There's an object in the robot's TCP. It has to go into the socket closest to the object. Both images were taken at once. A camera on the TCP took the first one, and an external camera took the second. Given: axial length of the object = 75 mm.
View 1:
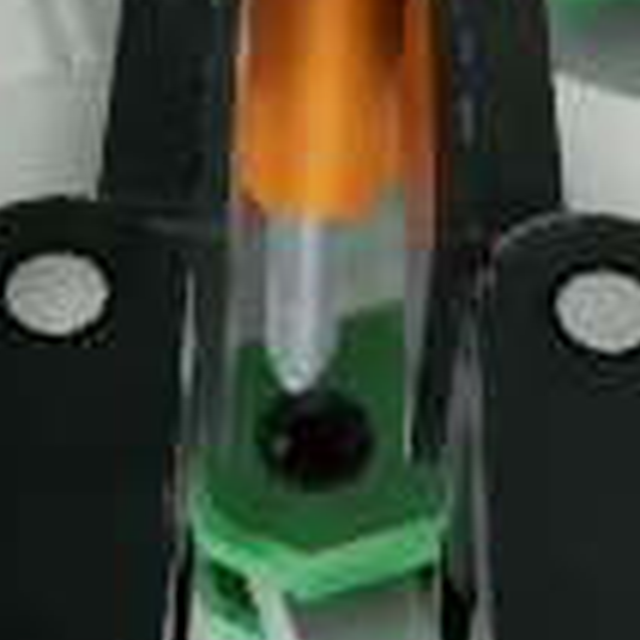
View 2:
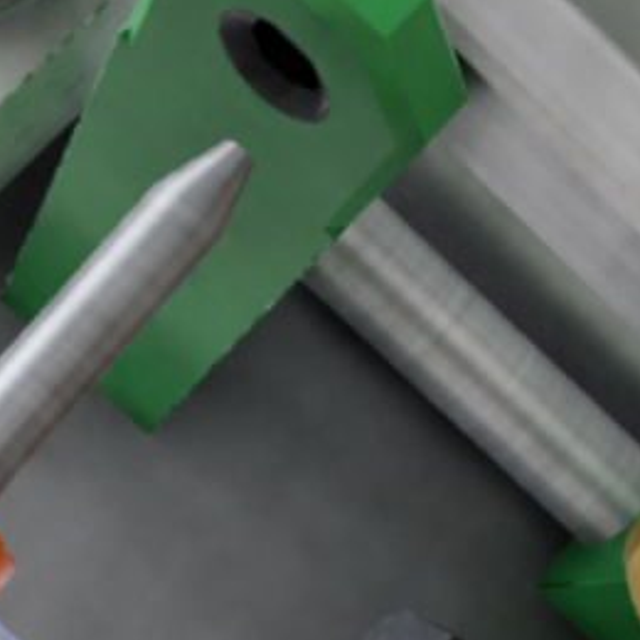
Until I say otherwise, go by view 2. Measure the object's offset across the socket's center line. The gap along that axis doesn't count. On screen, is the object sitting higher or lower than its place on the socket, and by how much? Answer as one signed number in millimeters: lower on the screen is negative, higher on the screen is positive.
-2.6 mm

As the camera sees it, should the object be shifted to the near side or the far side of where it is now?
the far side

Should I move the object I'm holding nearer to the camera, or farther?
I should move it farther.
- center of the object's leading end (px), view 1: (298, 377)
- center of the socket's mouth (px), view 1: (314, 439)
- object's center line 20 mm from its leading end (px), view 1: (305, 245)
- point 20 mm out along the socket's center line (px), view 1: (324, 330)
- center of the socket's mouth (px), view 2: (274, 67)
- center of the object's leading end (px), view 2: (238, 154)
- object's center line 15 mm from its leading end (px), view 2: (107, 304)
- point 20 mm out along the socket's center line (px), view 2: (91, 248)
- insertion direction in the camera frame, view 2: [0.61, -0.71, 0.36]
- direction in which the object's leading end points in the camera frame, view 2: [0.57, -0.75, 0.34]
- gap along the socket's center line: 7.4 mm
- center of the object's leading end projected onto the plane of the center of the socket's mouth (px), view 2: (303, 89)
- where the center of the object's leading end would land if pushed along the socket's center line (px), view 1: (295, 416)

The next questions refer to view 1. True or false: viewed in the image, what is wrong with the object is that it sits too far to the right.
False

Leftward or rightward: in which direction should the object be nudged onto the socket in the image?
Rightward
